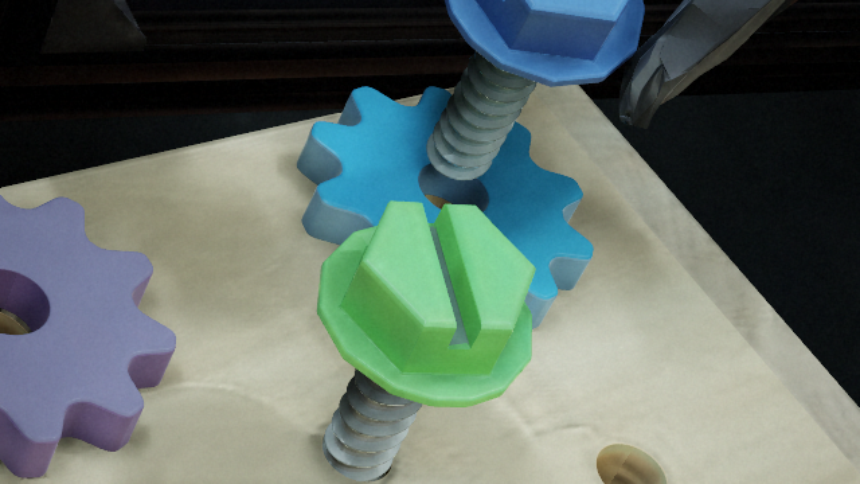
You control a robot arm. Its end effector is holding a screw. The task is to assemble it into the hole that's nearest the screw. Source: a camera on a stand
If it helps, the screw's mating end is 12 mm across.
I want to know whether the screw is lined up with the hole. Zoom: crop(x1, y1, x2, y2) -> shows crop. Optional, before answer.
crop(290, 0, 650, 360)
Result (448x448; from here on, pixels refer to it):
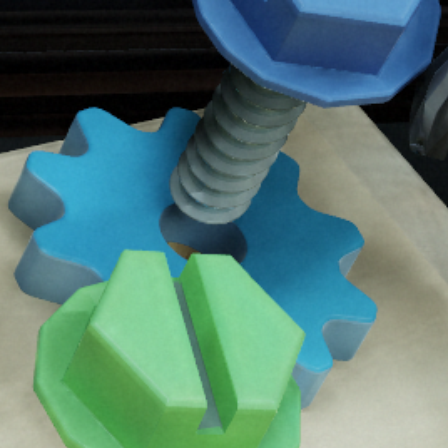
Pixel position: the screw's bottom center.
(202, 196)
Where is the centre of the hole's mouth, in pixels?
(203, 234)
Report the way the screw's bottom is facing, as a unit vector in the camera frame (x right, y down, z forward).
[-0.29, 0.51, 0.81]
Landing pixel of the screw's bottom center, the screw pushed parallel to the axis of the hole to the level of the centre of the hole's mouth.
(192, 215)
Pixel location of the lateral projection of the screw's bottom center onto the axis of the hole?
(213, 215)
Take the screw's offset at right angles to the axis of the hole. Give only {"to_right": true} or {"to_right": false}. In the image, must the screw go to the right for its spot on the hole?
{"to_right": true}
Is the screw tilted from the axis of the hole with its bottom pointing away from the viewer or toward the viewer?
Away
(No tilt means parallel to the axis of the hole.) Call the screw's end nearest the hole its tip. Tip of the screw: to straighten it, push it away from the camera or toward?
Toward
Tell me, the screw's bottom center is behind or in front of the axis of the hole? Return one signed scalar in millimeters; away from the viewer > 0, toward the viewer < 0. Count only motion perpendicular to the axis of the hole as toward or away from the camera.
+2.8
